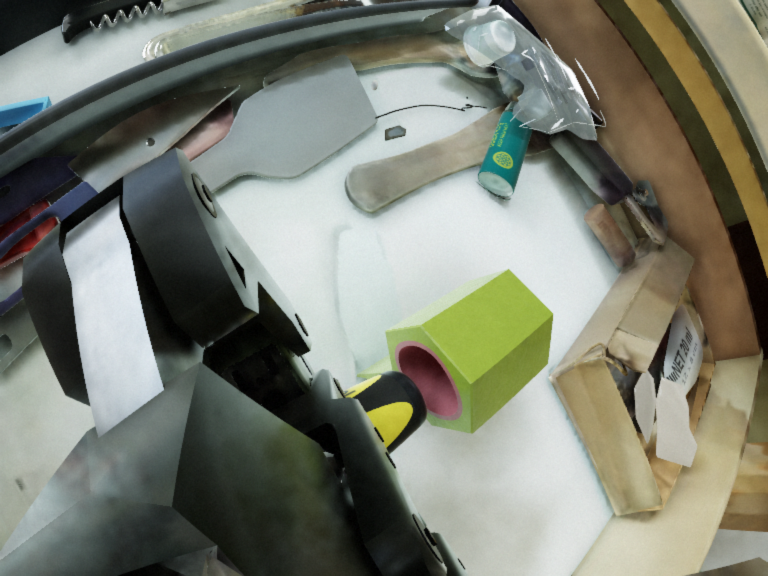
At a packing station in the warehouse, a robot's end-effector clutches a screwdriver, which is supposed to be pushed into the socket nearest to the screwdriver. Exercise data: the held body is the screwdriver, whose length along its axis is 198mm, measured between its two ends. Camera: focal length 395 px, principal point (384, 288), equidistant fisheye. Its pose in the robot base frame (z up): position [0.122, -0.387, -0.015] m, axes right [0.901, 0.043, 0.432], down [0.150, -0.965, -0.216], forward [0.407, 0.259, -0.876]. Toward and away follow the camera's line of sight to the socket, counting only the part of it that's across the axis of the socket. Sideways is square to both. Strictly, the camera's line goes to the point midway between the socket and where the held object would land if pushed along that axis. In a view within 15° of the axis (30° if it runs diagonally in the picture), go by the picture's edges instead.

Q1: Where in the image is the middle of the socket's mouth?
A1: (426, 381)
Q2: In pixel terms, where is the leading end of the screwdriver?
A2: (412, 391)
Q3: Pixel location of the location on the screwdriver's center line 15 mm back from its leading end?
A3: (379, 413)
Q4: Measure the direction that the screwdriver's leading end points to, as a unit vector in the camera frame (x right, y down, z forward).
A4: [0.78, -0.40, 0.48]
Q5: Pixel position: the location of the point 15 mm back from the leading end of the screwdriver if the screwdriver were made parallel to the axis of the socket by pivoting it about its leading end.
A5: (379, 414)
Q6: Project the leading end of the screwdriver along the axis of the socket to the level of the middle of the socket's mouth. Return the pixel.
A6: (416, 388)
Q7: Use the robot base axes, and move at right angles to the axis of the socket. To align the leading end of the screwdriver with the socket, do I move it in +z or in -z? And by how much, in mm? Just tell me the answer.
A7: +z, 9.3 mm
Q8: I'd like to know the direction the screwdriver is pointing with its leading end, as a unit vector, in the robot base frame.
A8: [0.84, 0.54, 0.00]
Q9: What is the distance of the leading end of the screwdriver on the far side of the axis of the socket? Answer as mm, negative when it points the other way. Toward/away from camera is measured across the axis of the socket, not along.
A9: +9.7
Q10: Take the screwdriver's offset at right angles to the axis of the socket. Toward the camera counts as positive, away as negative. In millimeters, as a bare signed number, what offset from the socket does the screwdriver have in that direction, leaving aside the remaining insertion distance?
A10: -9.7
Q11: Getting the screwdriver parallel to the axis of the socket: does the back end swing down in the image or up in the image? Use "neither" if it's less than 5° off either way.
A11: neither
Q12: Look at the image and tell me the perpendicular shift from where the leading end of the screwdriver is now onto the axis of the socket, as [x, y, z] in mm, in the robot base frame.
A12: [-1.6, 2.4, 9.3]
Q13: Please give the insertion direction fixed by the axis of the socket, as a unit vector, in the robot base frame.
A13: [0.83, 0.55, 0.00]
